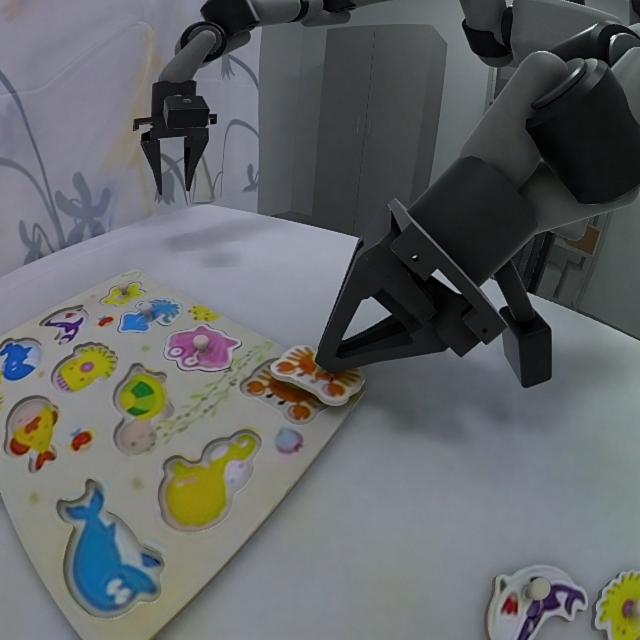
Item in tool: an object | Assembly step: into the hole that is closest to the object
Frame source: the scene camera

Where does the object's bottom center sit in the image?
(317, 374)
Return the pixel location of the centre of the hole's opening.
(287, 388)
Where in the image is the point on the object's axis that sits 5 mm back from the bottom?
(318, 368)
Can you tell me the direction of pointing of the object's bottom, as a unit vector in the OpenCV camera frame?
[-0.12, 0.88, 0.46]
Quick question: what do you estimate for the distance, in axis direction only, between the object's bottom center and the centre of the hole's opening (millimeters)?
7 mm
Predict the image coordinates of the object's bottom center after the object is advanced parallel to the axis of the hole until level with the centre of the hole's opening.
(317, 382)
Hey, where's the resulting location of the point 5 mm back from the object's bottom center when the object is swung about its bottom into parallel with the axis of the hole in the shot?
(318, 369)
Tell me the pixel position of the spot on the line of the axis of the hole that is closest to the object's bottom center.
(287, 380)
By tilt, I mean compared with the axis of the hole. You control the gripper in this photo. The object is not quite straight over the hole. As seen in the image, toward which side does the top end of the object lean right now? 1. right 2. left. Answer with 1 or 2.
1
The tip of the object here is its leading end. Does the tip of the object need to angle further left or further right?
Further right
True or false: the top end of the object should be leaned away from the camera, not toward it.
False
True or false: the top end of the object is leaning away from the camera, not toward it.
True
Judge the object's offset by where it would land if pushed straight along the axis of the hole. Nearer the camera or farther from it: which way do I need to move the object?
Nearer the camera.
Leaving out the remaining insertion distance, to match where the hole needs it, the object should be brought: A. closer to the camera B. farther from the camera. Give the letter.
A
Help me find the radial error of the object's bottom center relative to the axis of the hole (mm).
21 mm
